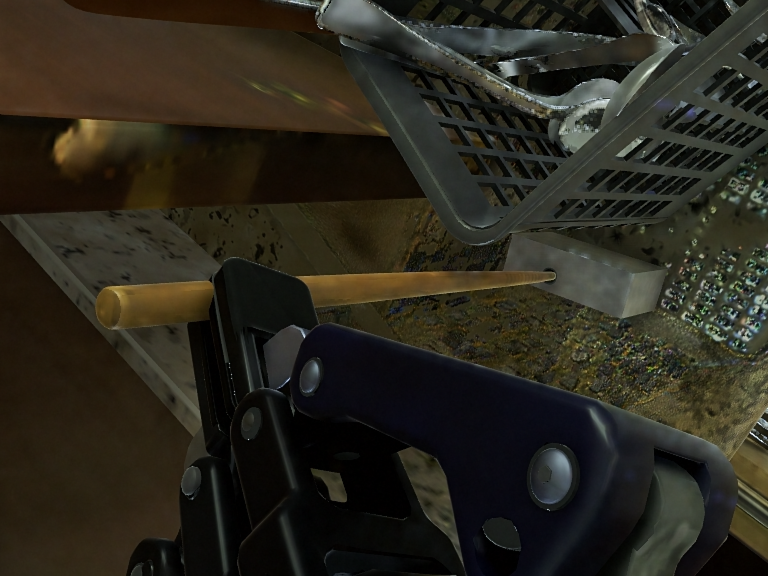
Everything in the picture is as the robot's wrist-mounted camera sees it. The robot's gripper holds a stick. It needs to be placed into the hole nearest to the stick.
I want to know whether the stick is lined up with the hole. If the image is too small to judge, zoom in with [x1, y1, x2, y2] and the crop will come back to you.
[490, 230, 590, 330]
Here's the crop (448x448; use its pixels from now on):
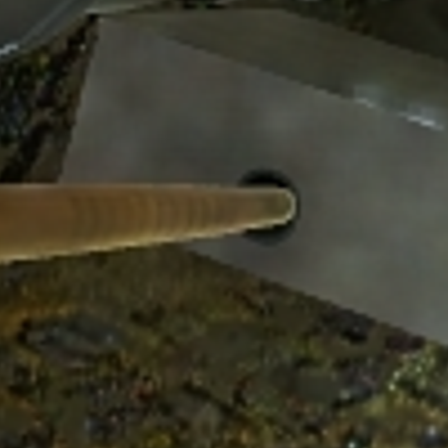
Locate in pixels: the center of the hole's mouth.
(265, 206)
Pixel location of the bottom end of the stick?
(279, 205)
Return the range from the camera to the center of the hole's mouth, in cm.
34.5 cm
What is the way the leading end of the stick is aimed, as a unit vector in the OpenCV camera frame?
[0.53, -0.04, 0.84]
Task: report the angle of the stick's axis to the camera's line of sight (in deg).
20
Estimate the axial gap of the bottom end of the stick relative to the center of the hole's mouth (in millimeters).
1.2
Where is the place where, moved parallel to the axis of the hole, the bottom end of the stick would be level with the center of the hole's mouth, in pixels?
(285, 204)
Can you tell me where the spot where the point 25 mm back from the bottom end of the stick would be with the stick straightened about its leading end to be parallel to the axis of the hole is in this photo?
(152, 220)
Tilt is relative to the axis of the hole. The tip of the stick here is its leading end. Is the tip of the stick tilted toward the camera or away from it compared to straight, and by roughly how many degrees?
Away from the camera, 6°
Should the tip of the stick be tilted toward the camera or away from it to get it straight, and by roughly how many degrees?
Toward the camera, 6°
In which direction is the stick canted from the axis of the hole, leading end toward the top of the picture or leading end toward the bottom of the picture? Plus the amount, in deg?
1 degree down
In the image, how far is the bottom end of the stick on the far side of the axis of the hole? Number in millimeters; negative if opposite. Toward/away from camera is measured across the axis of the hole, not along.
-2.1
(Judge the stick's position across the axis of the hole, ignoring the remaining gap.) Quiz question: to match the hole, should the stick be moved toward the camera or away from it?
Away from it
